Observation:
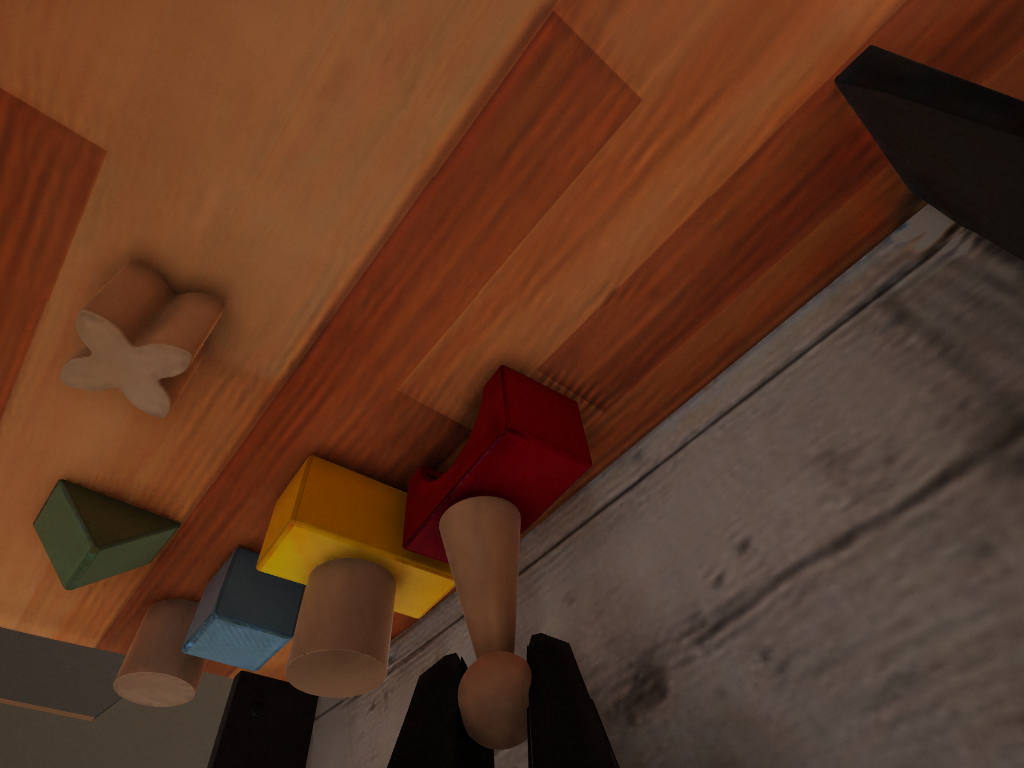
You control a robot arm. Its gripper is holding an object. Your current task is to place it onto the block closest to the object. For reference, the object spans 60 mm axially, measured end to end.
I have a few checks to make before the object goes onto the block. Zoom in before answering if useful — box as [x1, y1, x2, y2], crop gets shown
[330, 248, 850, 768]
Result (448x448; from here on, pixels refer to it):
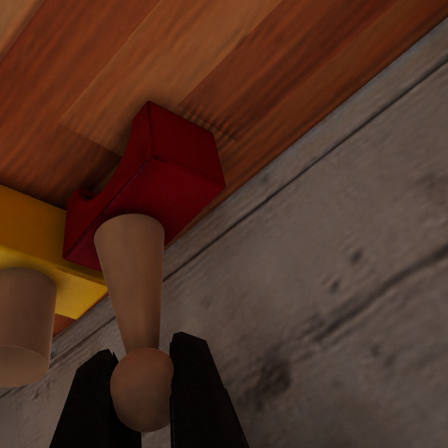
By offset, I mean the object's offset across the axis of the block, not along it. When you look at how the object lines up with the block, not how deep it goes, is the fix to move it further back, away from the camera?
No
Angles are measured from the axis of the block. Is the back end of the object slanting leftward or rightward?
It slants rightward.
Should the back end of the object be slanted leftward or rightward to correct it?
It should be slanted leftward.
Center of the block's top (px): (140, 226)
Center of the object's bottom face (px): (129, 235)
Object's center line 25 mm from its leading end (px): (136, 302)
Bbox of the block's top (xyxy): [60, 154, 228, 282]
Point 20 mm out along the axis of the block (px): (143, 276)
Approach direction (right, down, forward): [-0.07, -0.62, 0.78]
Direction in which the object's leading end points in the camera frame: [-0.14, -0.63, 0.76]
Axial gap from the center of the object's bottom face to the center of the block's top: 0.23 cm
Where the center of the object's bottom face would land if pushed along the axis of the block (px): (129, 230)
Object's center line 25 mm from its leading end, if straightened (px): (131, 301)
